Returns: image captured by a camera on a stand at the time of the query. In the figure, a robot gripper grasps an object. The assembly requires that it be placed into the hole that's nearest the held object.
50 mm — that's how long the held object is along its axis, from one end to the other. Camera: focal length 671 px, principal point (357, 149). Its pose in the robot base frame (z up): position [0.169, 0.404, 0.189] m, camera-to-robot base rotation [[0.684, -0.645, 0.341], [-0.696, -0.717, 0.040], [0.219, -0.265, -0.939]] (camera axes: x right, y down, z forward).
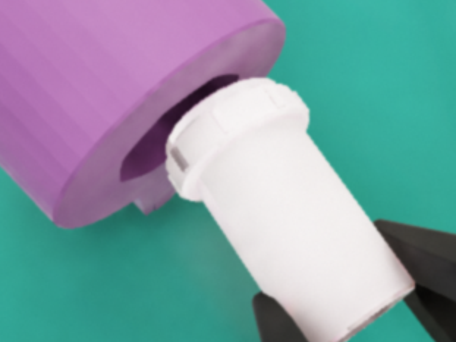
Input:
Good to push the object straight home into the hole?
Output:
No. Tilt the object's back end 9° right and 12° away from the camera, pivoting on its leading end. Move the object 7 mm left and 2 mm toward the camera. Then guide it straight in.

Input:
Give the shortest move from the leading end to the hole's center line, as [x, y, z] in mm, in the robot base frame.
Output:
[-7.4, 0.0, 0.0]

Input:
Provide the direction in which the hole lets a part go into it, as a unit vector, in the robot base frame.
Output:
[0.00, 1.00, 0.00]

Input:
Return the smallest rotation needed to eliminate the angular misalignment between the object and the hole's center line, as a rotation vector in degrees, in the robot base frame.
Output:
[9, 0, 11]
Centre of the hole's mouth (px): (180, 127)
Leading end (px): (222, 119)
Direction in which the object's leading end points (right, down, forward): [-0.58, -0.77, 0.26]
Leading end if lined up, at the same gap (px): (194, 142)
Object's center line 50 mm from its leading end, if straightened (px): (391, 295)
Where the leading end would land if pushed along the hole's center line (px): (208, 104)
